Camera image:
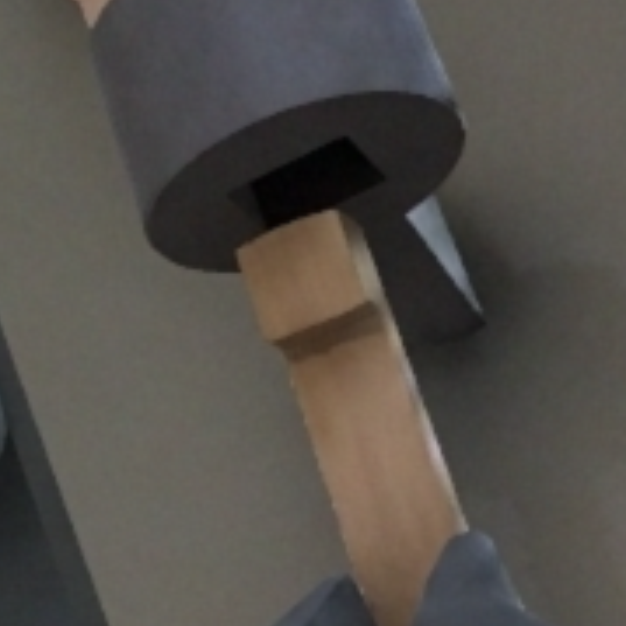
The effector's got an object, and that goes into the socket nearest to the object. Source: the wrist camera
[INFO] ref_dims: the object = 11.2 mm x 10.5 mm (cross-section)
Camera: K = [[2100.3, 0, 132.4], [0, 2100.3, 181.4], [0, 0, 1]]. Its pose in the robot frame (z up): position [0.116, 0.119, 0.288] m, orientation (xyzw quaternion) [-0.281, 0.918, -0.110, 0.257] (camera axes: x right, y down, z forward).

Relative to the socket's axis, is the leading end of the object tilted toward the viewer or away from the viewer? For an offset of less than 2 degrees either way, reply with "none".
Toward
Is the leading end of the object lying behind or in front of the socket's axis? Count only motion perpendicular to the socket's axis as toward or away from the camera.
Behind
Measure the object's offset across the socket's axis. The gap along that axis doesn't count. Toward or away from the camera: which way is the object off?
Away from the camera
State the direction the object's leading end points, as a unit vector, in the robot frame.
[0.80, -0.59, 0.12]
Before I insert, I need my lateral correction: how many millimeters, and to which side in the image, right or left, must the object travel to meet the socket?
3 mm, right
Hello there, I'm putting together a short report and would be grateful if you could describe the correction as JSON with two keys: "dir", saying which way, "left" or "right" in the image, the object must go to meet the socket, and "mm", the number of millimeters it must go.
{"dir": "right", "mm": 3}
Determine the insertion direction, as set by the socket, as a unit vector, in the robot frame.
[0.83, -0.56, 0.00]
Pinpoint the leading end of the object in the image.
[295, 228]
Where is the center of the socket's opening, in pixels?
[307, 186]
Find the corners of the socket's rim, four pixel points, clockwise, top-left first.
[223, 194], [346, 134], [388, 180], [270, 235]
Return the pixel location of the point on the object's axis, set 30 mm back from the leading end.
[390, 504]
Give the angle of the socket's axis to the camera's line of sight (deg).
63 degrees
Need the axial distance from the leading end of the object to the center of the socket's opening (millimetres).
2 mm
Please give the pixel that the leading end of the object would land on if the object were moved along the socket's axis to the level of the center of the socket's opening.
[288, 211]
